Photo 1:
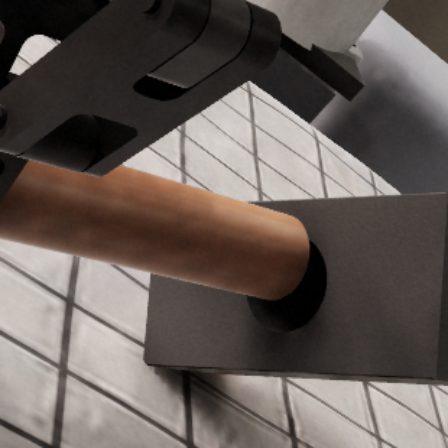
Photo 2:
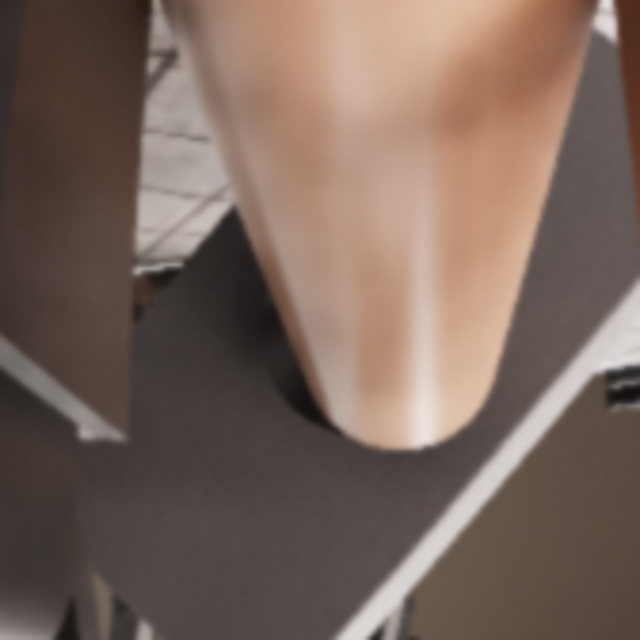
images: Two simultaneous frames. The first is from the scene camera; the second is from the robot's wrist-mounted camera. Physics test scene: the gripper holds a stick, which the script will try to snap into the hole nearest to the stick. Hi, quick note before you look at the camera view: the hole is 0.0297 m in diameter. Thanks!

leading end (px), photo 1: (279, 257)
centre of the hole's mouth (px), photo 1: (285, 282)
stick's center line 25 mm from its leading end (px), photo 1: (217, 241)
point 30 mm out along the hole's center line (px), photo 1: (224, 268)
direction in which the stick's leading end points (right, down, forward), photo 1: [0.69, 0.16, 0.71]
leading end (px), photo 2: (400, 355)
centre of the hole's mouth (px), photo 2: (362, 328)
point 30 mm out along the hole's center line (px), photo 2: (312, 295)
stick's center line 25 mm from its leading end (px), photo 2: (398, 309)
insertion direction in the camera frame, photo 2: [0.10, 0.23, 0.97]
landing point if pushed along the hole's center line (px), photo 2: (403, 358)
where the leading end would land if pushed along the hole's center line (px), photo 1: (285, 259)

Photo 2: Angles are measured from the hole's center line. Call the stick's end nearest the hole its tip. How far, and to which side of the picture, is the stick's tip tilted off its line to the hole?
9° to the left

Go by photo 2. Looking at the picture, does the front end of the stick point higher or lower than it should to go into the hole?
lower

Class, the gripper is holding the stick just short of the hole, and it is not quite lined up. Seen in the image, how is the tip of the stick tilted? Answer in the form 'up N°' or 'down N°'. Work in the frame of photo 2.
down 6°

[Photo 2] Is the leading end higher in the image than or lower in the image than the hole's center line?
lower

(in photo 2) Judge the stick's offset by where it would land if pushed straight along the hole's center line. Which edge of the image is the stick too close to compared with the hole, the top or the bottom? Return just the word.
bottom

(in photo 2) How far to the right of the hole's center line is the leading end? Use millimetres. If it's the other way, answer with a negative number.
+5.8
